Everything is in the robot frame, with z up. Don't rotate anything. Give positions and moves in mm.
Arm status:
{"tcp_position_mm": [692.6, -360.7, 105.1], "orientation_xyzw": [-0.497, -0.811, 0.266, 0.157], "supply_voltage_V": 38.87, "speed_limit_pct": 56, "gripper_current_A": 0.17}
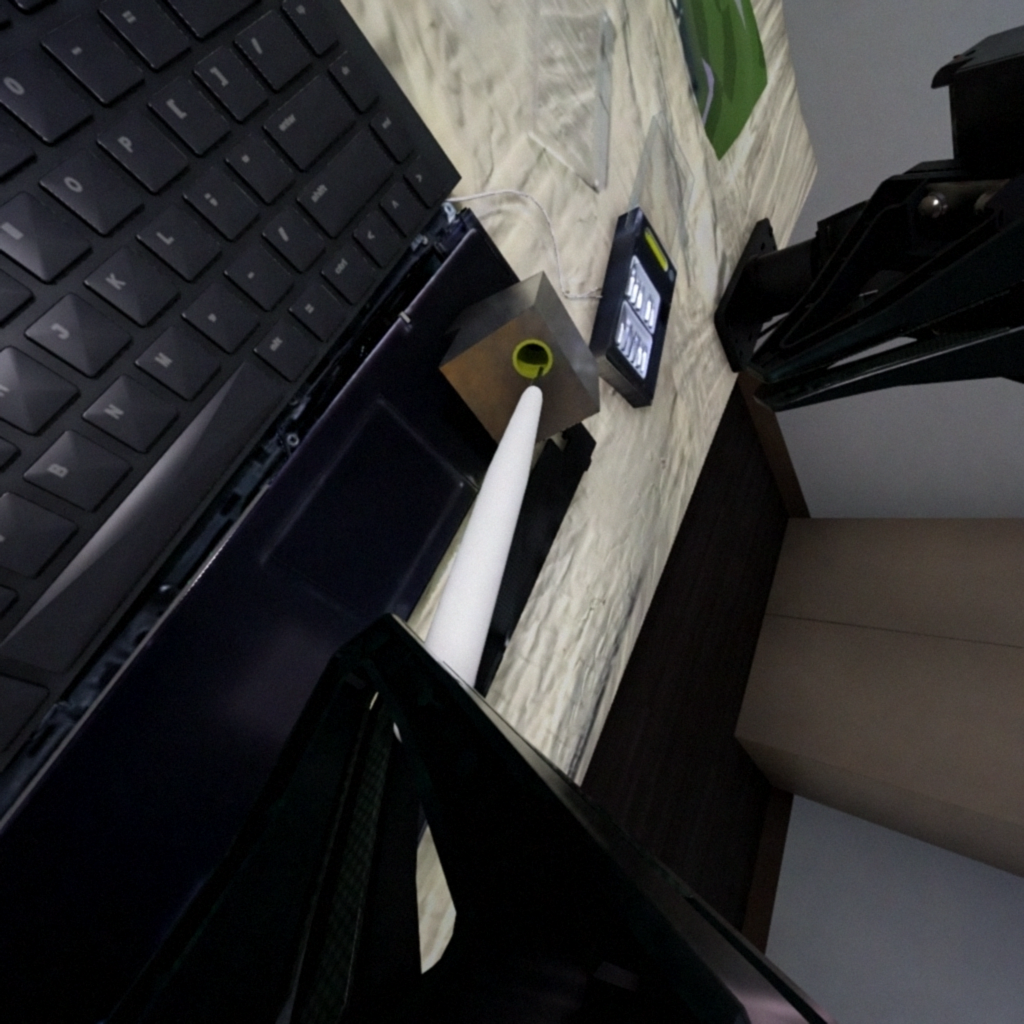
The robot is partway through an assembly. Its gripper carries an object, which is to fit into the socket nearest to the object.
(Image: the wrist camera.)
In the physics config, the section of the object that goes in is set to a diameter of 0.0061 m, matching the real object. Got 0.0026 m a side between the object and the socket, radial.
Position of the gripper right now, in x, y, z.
[692.6, -360.7, 105.1]
